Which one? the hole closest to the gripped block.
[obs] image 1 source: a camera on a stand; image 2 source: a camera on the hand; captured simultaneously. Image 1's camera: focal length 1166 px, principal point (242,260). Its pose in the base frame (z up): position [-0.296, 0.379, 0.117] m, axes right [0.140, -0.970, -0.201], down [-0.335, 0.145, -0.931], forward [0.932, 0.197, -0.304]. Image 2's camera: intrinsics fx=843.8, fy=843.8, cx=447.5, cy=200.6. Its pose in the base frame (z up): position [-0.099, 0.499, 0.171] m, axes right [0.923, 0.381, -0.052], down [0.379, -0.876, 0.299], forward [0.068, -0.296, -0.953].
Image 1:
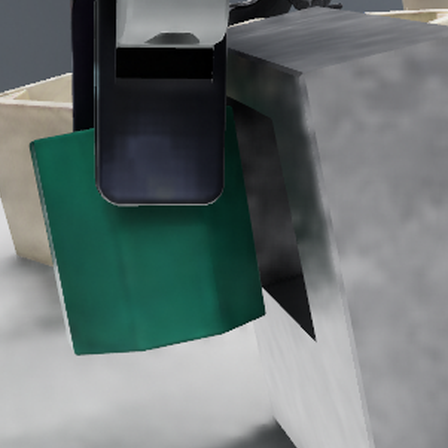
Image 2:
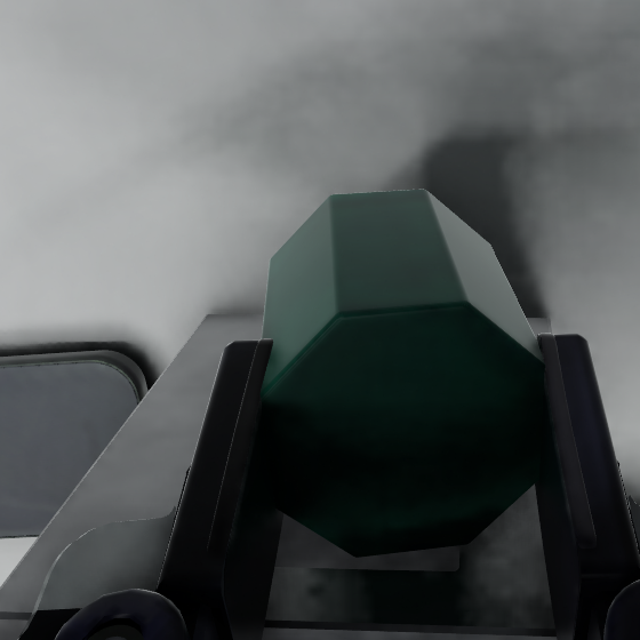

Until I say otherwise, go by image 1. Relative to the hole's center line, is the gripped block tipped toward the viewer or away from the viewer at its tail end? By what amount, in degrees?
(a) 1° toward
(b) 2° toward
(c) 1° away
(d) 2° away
b
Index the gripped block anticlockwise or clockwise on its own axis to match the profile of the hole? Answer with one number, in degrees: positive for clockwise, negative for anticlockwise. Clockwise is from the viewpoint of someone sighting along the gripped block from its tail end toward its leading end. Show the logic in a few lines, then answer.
Across its leading end, its midline runs from (224,107) to (257,311)
Matched to the hole, that would run from (228,108) to (252,307)
So it's rolled about 11° anticlockwise
Answer: +11
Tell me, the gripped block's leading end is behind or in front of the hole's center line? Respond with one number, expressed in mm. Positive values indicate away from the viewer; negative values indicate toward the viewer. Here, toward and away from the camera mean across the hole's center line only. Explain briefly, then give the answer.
Image 1: leading end at (241,210), hole at (265,211)
Image 2: leading end at (399,456), hole at (341,474)
Let g be the gap along the axis, d the offset away from image 1's camera, and s the offset downward in image 1
s ≈ -1.3 mm
In image 1 it looks 4.5 mm out along the axis: 0.98 g + 0.21 d = 4.5
In image 2 it looks 9.1 mm across the axis (right is positive): 1.0 d - 0.07 s = 9.1
Solving: g = 2.7 mm, d = 9.0 mm
Answer: +9.0
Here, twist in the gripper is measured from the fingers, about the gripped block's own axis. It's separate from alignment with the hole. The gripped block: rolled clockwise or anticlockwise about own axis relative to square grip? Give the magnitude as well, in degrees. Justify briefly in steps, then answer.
Across its leading end, its midline runs from (224,107) to (257,311)
Square in the fingers, that would run from (226,107) to (254,309)
So it's rolled about 6° anticlockwise
Answer: anticlockwise, 6°
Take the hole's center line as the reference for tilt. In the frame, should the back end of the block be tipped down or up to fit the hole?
down
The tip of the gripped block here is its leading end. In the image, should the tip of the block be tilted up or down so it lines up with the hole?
up
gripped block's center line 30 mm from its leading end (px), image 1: (88,237)
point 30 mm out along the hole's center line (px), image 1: (109,253)
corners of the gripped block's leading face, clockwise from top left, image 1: (214,110), (234,104), (269,316), (247,306)
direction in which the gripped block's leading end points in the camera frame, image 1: [0.96, -0.18, 0.21]
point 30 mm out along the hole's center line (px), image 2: (332,297)
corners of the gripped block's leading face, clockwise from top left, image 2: (338,387), (440,378), (478,545), (344,562)
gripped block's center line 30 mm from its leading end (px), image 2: (391,286)
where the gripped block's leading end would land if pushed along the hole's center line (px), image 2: (400,470)
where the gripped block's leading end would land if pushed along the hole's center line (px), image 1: (253,206)
